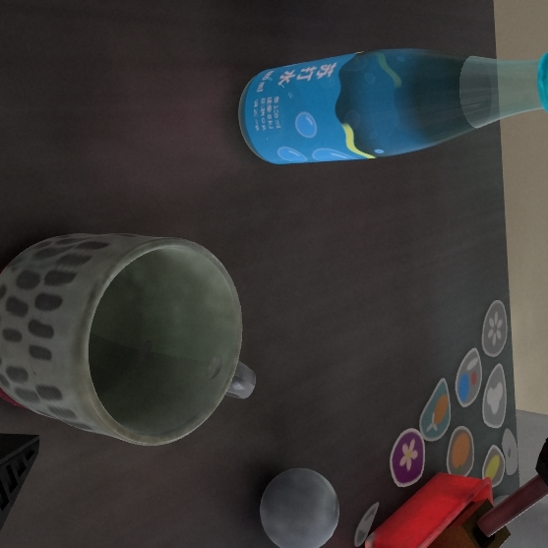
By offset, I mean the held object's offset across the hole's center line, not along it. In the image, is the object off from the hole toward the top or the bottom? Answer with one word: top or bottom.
top

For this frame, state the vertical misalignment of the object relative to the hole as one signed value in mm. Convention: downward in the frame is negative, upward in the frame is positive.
+6 mm

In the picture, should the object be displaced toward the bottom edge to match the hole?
Yes

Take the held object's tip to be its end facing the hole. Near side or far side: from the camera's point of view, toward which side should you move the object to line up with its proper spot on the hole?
Near side

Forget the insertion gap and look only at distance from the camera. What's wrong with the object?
Too far from the camera.

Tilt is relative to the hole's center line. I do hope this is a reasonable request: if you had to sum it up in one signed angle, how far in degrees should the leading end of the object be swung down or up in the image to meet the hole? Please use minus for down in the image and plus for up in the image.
+15°

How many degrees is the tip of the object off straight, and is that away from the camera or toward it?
5°, toward the camera

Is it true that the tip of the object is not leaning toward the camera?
No
